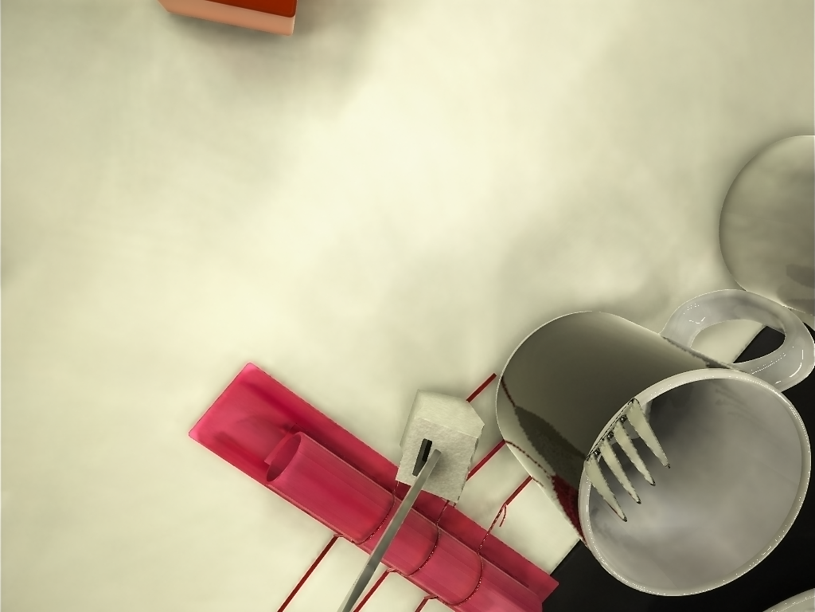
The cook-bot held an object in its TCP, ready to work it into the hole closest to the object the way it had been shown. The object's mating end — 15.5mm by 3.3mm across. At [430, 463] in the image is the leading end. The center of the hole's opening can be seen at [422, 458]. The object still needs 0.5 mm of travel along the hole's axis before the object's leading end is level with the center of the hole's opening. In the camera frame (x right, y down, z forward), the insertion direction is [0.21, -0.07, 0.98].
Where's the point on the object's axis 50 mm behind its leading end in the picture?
[406, 504]
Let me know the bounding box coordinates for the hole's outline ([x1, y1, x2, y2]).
[411, 437, 432, 478]
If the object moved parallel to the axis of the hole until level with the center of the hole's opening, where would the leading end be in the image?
[430, 462]
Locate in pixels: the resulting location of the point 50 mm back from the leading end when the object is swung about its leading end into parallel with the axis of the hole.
[404, 504]
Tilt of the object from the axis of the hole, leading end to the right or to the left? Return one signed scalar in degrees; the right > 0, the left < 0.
-1
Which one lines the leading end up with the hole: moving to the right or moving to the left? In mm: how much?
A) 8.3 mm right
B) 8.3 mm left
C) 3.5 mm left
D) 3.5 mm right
C
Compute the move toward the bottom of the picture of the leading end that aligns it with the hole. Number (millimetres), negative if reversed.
-1.7
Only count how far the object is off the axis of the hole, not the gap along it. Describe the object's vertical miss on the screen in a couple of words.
Too far down
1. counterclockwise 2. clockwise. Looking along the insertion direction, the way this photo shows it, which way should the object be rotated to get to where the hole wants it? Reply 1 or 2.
1
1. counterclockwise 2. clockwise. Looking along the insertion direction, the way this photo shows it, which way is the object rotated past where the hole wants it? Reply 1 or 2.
2
